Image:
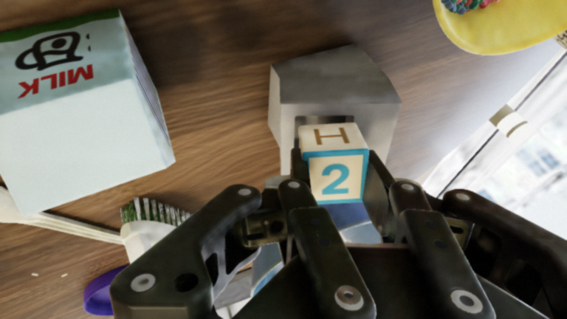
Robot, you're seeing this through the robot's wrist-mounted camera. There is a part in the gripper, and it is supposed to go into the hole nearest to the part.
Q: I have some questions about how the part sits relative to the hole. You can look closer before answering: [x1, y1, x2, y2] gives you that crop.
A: [250, 90, 380, 220]
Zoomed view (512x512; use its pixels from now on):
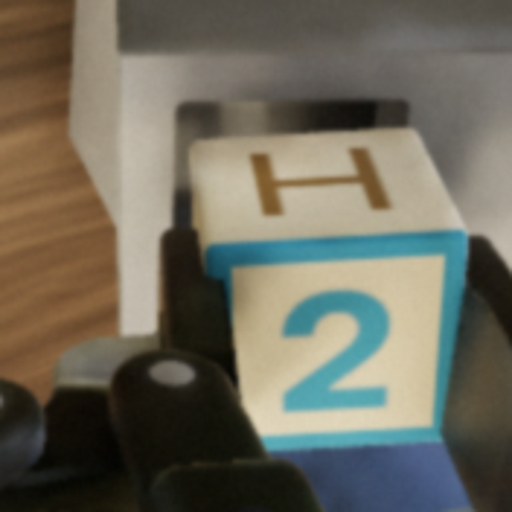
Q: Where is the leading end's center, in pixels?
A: (301, 230)
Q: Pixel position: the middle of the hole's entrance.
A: (284, 194)
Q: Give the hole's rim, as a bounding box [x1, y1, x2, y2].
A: [170, 99, 411, 279]
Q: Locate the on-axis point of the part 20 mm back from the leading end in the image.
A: (322, 304)
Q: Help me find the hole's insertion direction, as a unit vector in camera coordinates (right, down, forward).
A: [-0.02, -0.66, 0.75]
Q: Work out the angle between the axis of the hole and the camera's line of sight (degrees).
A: 38 degrees
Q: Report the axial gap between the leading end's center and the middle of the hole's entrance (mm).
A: 9.2 mm
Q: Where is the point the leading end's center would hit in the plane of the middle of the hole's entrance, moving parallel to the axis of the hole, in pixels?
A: (294, 190)
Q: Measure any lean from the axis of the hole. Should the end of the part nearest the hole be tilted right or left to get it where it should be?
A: right
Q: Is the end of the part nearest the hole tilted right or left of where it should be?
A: left
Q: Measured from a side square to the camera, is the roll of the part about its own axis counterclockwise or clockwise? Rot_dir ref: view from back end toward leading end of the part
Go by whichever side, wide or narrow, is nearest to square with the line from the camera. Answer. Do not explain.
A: clockwise
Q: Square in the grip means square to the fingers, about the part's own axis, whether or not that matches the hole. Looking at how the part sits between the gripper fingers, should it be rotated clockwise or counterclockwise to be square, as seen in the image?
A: Clockwise
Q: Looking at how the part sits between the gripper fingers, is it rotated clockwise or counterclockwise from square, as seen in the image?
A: Counterclockwise
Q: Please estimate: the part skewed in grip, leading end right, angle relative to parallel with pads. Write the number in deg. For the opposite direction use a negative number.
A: 0
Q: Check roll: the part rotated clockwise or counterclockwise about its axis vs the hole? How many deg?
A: counterclockwise, 3 degrees
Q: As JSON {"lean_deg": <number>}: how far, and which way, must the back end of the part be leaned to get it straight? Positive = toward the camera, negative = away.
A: {"lean_deg": -11}
